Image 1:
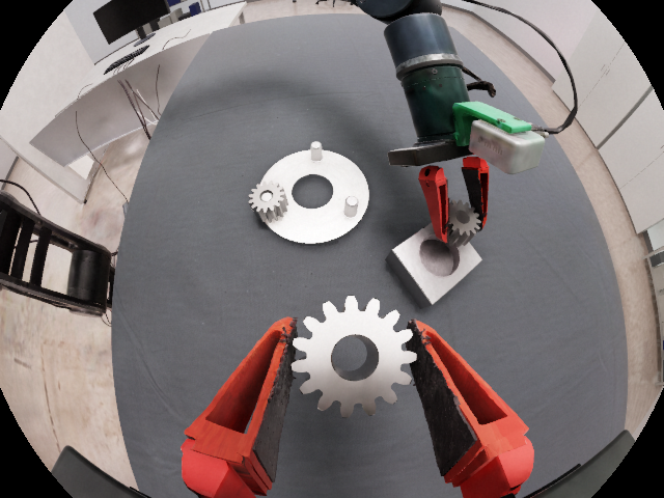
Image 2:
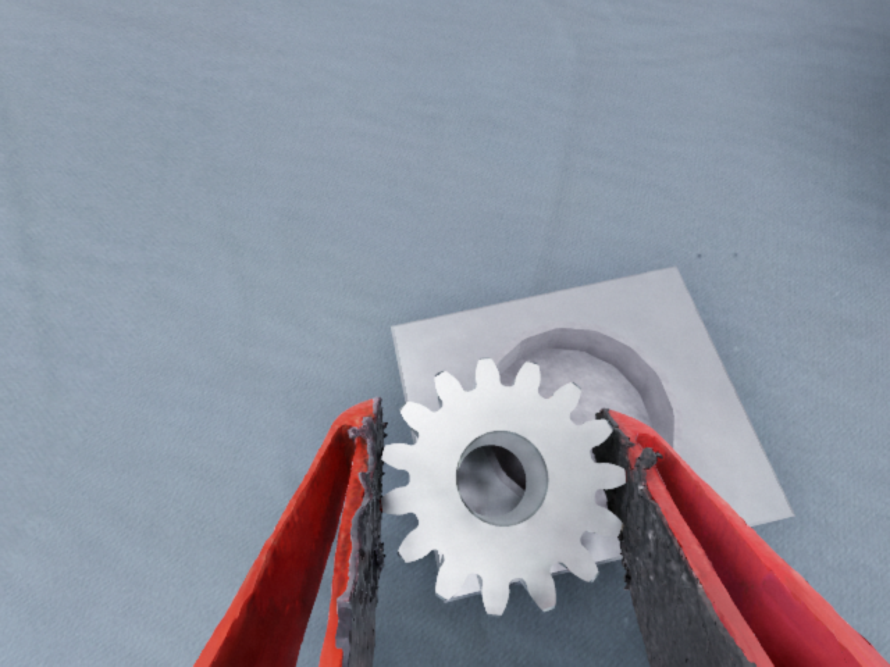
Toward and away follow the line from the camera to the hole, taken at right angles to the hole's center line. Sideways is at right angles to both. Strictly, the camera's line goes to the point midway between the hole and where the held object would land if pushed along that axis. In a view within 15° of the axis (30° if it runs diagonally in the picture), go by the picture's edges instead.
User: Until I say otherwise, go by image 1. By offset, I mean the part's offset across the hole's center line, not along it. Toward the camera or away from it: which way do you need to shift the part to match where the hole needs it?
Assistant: Toward
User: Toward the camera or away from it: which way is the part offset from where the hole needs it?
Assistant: Away
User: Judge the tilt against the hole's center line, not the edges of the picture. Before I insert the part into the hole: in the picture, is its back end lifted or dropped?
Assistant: Lifted
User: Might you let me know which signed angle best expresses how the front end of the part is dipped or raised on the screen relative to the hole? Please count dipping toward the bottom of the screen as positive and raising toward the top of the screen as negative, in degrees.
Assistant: +6°
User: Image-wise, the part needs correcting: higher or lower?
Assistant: Lower
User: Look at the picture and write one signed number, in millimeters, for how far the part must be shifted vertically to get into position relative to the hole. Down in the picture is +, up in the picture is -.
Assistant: +10.3 mm
